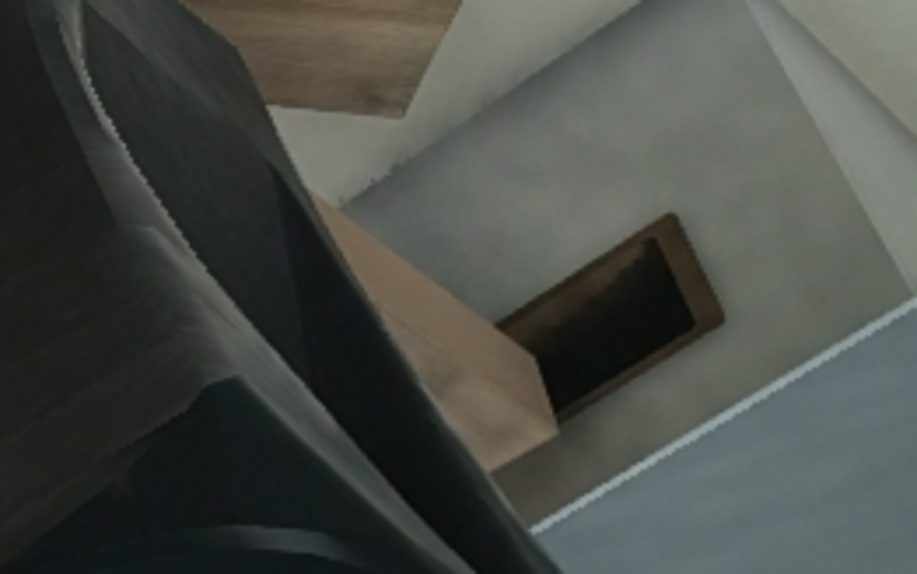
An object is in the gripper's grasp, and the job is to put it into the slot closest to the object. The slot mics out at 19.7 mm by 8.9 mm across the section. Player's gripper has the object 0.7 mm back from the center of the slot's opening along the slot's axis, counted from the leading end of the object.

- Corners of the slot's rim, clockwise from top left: [446, 367], [654, 234], [697, 326], [479, 460]
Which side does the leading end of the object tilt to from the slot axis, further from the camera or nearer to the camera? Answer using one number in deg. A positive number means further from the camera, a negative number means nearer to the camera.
0
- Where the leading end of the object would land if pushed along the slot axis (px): [457, 452]
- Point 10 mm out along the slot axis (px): [493, 292]
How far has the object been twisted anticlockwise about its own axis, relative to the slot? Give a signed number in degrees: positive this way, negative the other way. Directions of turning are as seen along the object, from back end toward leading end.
-3
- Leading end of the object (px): [452, 449]
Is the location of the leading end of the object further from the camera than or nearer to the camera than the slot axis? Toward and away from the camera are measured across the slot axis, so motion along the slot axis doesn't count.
Further
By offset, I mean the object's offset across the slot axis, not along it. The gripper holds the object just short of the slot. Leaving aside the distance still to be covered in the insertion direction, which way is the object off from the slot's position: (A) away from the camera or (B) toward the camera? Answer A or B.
A
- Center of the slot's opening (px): [566, 347]
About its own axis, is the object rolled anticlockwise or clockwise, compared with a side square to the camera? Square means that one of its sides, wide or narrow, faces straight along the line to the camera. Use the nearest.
Clockwise
